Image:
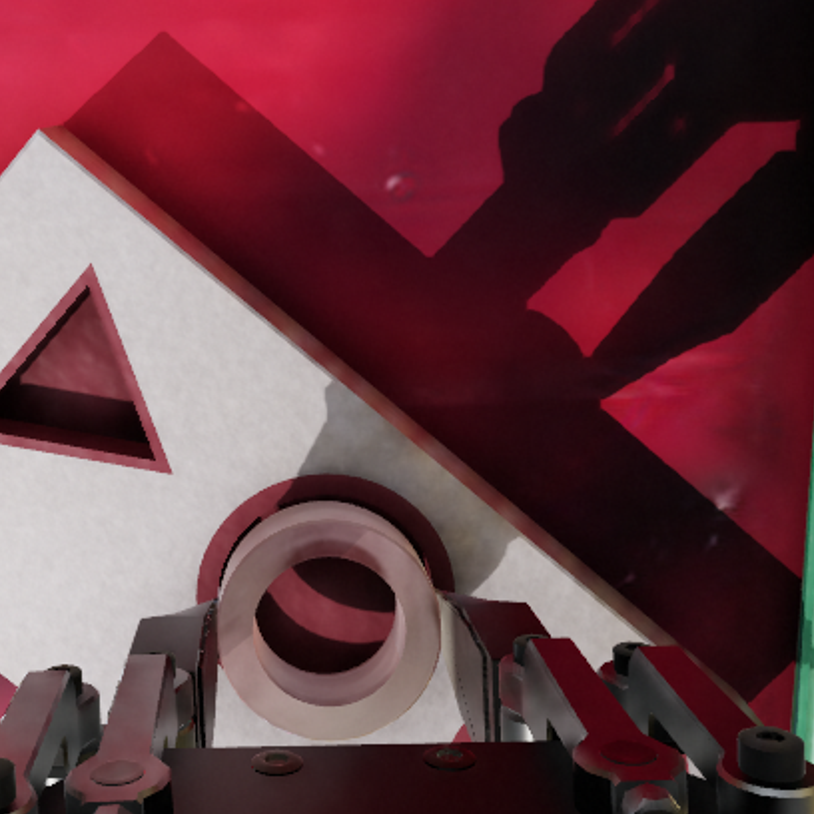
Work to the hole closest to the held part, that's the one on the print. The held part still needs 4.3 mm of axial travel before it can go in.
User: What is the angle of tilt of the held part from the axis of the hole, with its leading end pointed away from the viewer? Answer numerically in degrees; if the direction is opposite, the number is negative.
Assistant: 7
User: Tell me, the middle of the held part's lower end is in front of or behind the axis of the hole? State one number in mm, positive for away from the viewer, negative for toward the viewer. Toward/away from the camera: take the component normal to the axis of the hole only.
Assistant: 0
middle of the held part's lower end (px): (324, 604)
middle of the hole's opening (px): (325, 597)
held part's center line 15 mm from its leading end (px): (328, 629)
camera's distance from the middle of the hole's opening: 24.7 cm
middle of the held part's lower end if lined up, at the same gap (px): (326, 606)
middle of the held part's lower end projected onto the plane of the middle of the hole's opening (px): (323, 595)
